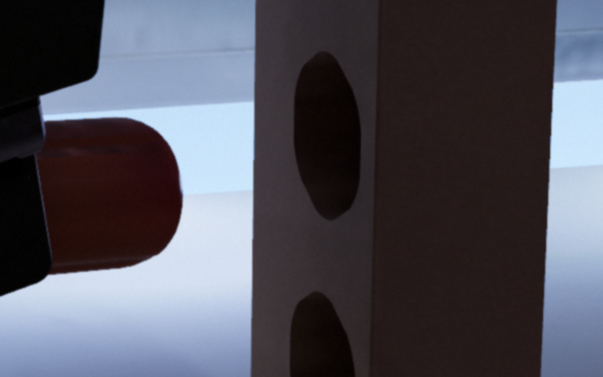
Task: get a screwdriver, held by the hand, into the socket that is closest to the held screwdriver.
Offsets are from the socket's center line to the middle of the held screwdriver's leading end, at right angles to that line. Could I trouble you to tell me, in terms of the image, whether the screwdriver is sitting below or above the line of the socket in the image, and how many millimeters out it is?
Below, 8 mm
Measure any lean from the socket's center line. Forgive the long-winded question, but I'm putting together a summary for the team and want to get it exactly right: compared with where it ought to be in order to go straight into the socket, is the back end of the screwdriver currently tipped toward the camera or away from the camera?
Toward
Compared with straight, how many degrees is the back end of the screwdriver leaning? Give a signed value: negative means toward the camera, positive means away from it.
-12°
